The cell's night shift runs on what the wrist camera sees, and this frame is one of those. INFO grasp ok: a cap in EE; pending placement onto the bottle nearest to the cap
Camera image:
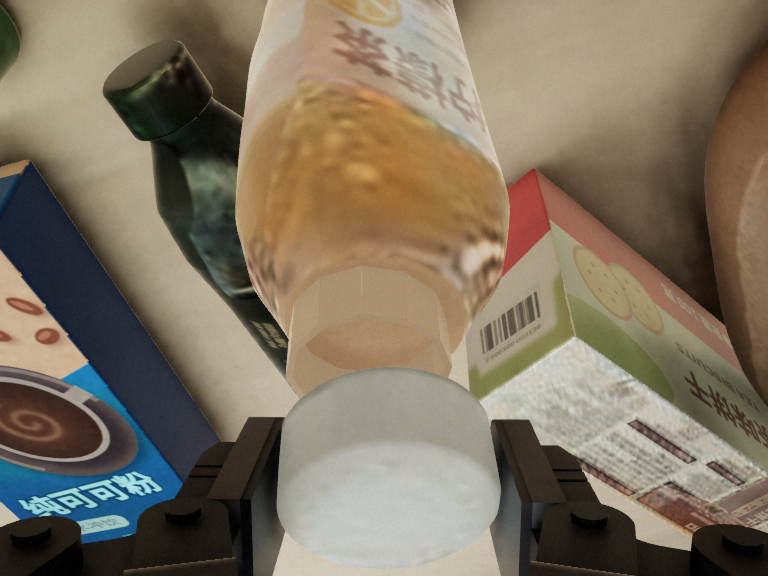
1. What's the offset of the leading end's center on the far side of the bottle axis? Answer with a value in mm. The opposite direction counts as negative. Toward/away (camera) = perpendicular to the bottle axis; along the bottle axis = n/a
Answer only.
0.2
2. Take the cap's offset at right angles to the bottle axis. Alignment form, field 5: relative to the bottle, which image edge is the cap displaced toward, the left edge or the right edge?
Right edge
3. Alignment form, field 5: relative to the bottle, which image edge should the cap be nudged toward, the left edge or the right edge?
Left edge
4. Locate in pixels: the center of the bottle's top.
[368, 373]
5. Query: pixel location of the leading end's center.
[385, 435]
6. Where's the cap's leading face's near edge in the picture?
[384, 364]
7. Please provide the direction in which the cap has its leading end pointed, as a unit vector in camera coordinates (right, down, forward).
[-0.05, -0.66, 0.75]
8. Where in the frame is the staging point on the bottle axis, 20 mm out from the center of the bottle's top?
[369, 455]
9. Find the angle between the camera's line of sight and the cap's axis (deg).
52°
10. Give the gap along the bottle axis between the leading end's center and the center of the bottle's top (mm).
15.3 mm
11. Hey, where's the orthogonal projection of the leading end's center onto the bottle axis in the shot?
[368, 435]
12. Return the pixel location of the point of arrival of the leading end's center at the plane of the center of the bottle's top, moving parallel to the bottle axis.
[383, 373]
